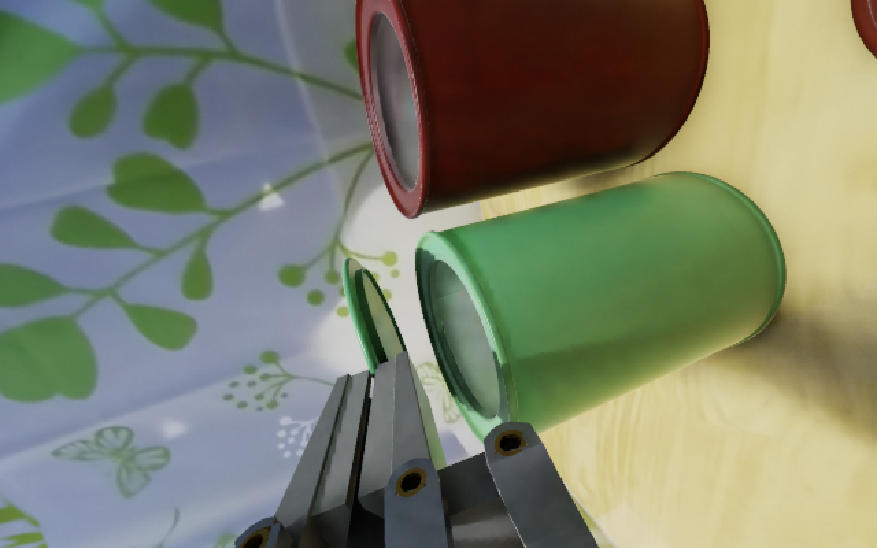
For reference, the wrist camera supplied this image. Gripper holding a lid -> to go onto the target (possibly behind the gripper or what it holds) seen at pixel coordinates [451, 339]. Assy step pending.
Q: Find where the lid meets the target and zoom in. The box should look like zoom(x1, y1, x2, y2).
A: zoom(170, 120, 570, 520)
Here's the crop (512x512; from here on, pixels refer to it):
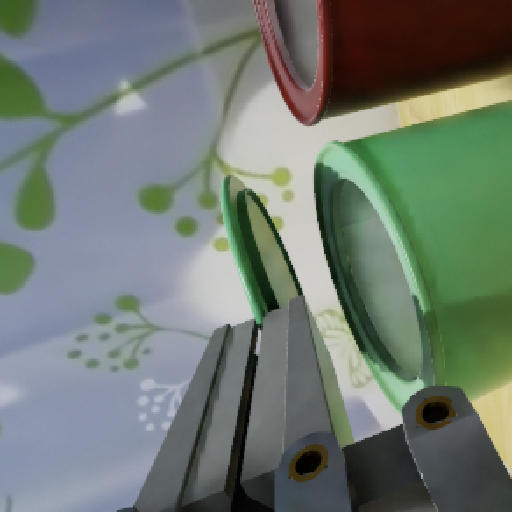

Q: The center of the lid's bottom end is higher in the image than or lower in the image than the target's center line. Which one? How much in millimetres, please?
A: 9 mm higher

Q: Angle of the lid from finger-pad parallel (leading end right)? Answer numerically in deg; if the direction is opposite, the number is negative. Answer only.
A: 87

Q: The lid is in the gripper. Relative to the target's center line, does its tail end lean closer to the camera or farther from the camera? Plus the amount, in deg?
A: 13° farther

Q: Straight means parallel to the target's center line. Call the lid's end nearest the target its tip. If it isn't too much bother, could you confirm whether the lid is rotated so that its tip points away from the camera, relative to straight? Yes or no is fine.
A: No

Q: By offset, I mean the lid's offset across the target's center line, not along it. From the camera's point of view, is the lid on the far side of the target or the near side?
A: The far side

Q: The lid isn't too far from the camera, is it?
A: Yes, it is.
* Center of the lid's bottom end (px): [286, 279]
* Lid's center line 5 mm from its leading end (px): [274, 285]
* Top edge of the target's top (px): [316, 150]
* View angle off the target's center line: 76°
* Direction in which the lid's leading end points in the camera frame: [0.92, -0.38, 0.06]

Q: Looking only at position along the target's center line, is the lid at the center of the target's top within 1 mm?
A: No
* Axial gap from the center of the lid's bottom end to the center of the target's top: 24 mm
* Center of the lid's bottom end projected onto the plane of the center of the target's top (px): [346, 260]
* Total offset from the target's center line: 14 mm
